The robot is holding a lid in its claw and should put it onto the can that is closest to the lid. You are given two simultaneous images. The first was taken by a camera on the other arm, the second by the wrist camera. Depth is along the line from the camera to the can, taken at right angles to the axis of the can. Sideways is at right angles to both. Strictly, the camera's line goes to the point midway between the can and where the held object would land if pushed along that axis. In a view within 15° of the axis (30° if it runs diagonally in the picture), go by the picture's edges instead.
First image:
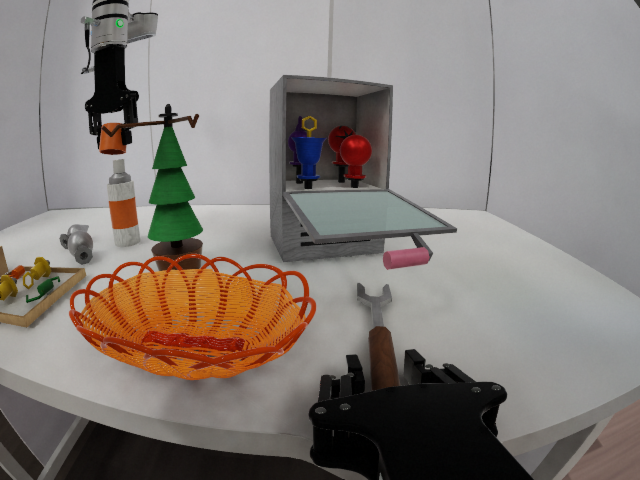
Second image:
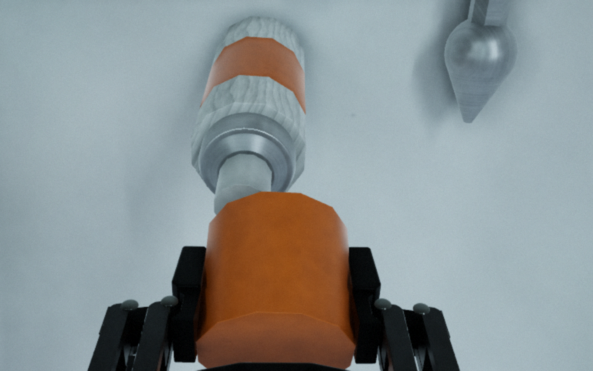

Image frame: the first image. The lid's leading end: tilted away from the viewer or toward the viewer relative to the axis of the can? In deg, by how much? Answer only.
12.0 degrees toward

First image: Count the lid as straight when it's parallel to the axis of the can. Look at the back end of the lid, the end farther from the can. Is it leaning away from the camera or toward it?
Away

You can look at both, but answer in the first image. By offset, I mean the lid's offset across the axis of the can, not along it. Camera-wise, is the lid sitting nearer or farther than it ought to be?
farther

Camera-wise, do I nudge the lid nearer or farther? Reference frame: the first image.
nearer

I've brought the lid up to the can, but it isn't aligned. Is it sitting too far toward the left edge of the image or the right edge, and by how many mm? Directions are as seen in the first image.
The left edge, 8.5 mm

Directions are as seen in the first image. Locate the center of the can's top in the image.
(118, 159)

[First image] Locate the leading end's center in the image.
(112, 152)

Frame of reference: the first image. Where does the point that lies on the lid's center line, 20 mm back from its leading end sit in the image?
(113, 139)

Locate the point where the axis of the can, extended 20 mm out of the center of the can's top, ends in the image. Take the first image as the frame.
(117, 146)

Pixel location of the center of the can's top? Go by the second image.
(241, 208)

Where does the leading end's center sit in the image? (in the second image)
(277, 236)

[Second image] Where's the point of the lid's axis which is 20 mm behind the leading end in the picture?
(276, 291)

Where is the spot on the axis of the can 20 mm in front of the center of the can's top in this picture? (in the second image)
(236, 246)

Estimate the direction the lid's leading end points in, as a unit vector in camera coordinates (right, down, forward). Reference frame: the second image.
[0.00, -0.74, 0.68]

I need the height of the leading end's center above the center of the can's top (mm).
12.3

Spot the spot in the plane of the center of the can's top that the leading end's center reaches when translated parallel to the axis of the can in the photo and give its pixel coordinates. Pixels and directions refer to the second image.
(278, 213)

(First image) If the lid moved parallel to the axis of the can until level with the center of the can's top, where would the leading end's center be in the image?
(113, 160)
